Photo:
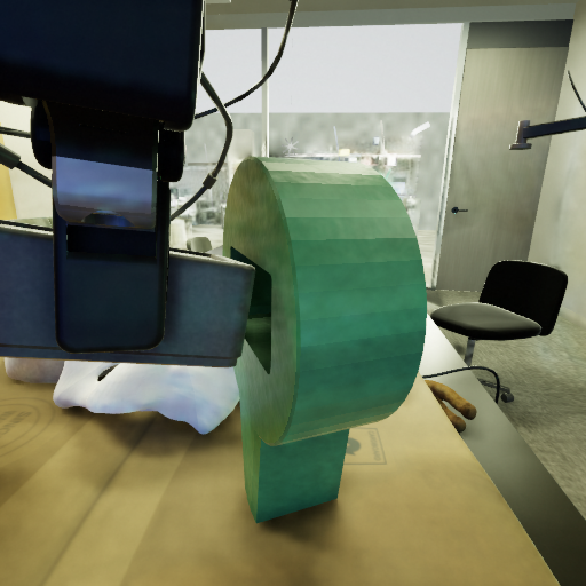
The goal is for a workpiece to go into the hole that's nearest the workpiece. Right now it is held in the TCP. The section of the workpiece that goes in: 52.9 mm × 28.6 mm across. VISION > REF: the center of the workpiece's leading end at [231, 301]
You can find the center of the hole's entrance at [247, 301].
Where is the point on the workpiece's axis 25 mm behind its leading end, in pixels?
[150, 292]

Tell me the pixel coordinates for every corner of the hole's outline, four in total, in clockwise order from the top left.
[230, 245], [272, 275], [270, 379], [231, 318]

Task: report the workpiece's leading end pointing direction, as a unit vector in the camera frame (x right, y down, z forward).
[0.92, 0.12, 0.38]

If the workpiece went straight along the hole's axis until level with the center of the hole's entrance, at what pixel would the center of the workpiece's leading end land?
[252, 299]

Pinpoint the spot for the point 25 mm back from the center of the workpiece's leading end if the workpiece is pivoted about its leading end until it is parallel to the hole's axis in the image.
[150, 308]

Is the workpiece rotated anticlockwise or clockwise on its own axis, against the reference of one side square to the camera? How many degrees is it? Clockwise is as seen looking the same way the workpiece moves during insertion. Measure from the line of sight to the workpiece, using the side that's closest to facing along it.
9° clockwise

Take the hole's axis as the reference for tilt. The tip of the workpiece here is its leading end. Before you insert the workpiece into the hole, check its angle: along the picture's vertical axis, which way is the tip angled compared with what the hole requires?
Down

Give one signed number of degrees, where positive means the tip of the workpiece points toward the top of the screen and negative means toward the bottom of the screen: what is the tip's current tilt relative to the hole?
-11

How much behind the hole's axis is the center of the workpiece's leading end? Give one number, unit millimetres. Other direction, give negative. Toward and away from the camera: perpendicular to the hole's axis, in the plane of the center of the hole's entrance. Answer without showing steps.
-7.1

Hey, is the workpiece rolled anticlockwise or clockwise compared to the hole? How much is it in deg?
6° anticlockwise

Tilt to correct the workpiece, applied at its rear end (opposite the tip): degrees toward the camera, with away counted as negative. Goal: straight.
-2°
